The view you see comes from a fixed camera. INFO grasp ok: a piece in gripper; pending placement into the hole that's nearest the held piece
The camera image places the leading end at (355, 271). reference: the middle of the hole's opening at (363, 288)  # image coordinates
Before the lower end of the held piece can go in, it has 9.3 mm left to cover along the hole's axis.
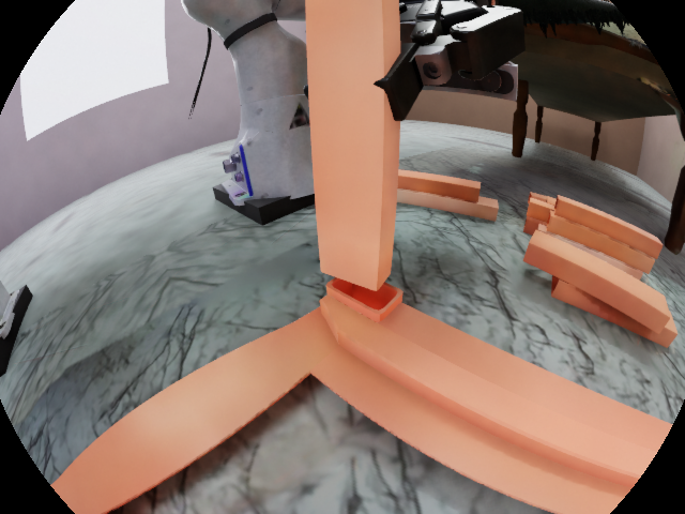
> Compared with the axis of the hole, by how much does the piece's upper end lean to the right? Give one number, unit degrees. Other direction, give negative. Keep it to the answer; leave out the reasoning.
+2
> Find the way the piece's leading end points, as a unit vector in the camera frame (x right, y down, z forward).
[0.02, 0.84, 0.54]
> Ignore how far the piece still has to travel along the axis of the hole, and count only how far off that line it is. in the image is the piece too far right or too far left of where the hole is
too far left
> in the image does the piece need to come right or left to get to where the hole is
right
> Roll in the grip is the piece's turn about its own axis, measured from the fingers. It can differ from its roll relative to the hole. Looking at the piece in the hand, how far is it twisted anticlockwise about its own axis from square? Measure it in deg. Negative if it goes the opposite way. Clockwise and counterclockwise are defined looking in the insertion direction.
+8
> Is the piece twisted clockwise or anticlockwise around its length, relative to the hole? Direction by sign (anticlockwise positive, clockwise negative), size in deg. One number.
+11
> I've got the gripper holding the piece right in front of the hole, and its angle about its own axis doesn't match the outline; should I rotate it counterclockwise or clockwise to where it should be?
Rotate it 11° clockwise.
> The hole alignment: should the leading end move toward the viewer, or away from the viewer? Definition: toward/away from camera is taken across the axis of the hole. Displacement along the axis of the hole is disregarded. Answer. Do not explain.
Toward
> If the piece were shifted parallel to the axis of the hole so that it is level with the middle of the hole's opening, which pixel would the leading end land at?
(356, 284)
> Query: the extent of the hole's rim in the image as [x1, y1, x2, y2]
[328, 268, 400, 312]
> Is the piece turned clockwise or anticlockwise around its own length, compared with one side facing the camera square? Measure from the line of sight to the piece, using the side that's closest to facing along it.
Clockwise
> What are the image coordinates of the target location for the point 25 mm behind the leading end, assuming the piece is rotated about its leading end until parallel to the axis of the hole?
(354, 232)
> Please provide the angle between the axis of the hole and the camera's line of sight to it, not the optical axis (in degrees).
50
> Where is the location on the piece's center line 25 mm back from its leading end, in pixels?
(355, 232)
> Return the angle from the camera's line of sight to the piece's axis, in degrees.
54
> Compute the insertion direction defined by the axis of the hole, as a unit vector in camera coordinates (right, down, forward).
[0.06, 0.84, 0.55]
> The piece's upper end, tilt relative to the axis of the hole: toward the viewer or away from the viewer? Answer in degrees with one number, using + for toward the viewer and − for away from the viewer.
0
